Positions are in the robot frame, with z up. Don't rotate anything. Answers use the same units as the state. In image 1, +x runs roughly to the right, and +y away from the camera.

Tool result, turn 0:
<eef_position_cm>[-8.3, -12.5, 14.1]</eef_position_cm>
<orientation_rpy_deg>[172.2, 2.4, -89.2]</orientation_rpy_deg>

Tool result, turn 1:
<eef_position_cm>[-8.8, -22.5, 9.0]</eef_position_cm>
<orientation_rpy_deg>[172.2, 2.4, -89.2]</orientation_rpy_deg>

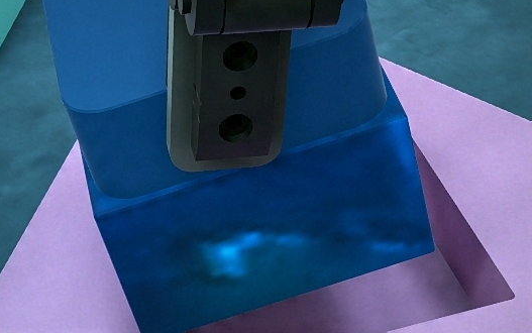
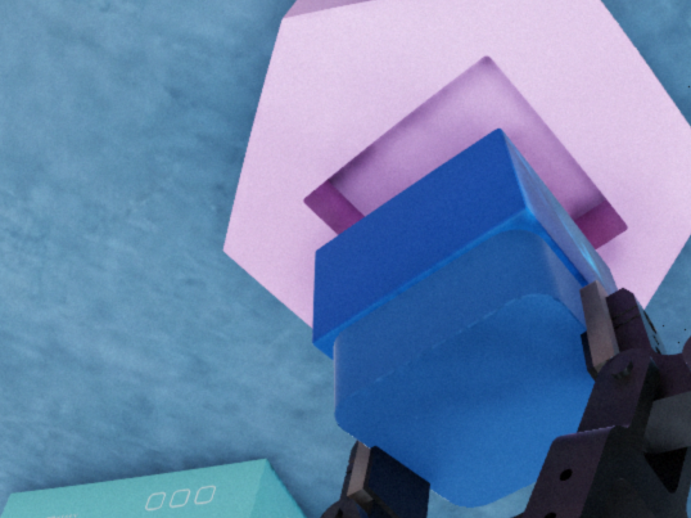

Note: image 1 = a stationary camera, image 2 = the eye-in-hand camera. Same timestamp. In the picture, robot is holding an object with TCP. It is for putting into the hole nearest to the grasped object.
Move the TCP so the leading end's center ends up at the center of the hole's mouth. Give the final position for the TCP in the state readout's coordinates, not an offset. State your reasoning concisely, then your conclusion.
Now at [-8.8, -22.5, 9.0]
Move by [1.0, -0.7, -0.7]
x: -8.8 + 1.0 = -7.8
y: -22.5 - 0.7 = -23.2
z: 9.0 - 0.7 = 8.3
=> [-7.8, -23.2, 8.3]
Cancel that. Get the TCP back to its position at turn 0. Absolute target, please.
[-8.3, -12.5, 14.1]
